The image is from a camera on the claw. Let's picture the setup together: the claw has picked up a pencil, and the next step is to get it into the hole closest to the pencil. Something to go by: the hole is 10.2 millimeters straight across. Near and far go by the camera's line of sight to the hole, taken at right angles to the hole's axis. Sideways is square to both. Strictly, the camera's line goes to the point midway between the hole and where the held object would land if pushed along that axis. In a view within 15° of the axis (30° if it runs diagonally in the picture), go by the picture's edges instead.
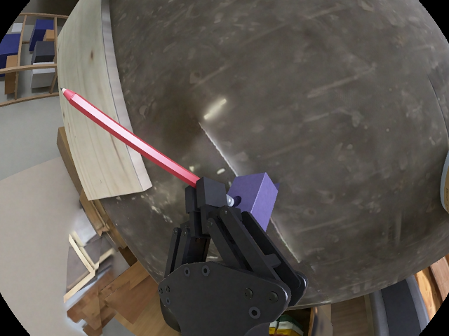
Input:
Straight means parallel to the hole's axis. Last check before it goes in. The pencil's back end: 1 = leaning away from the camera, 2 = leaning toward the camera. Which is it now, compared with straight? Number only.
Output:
2
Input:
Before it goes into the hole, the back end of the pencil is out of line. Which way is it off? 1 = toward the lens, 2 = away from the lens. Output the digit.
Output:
1
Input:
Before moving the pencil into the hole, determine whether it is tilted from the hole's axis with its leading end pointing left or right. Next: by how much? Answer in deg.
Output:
Right, 13°
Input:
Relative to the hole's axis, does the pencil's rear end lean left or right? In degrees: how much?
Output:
Left, 13°
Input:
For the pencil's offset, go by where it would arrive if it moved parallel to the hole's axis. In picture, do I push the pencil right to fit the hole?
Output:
Yes
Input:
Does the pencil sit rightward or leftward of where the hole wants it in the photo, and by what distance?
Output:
Leftward, 3.0 mm
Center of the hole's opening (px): (235, 201)
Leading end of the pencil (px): (231, 203)
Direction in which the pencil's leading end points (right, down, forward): [0.70, 0.51, 0.50]
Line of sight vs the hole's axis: 52°
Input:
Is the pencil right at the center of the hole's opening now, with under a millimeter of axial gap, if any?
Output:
Yes
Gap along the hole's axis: 0.7 mm
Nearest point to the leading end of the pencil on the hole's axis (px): (234, 201)
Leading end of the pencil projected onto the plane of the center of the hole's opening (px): (231, 204)
